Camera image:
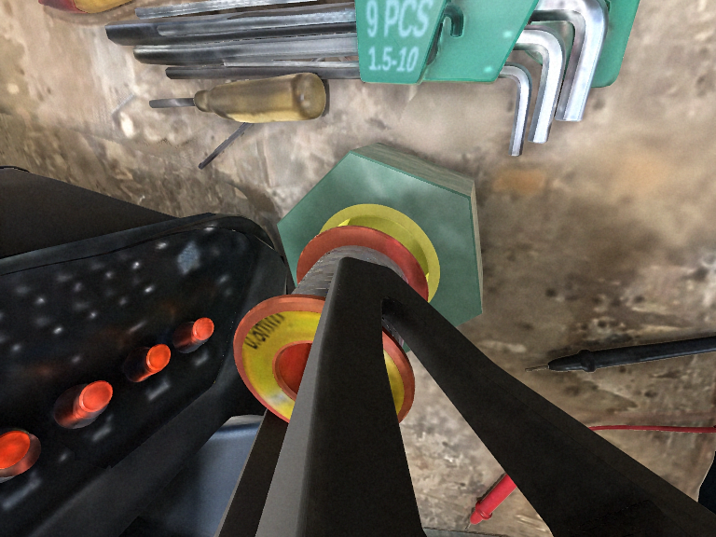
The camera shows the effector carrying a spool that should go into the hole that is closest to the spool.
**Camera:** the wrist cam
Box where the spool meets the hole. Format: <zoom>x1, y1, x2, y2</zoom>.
<zoom>270, 150, 550, 430</zoom>
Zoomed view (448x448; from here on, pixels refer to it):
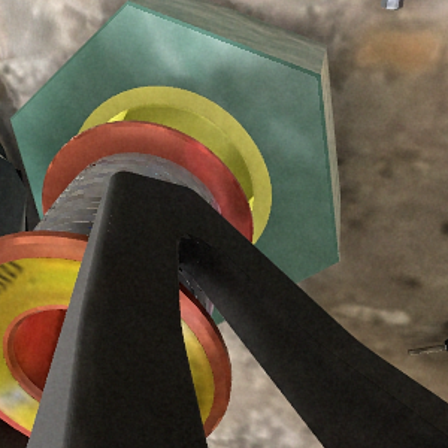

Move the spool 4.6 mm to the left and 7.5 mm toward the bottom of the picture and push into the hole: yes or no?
No. Swing the spool's back end 4° to the left and 6° toward the top of the picture, pivoting on its leading end. Then make that move, and push it straight in.
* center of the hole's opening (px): (165,187)
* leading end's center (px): (145,216)
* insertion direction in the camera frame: [0.32, -0.39, 0.86]
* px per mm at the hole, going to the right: 3.5
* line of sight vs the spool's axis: 36°
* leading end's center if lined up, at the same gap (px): (125,242)
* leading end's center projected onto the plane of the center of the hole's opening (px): (182,164)
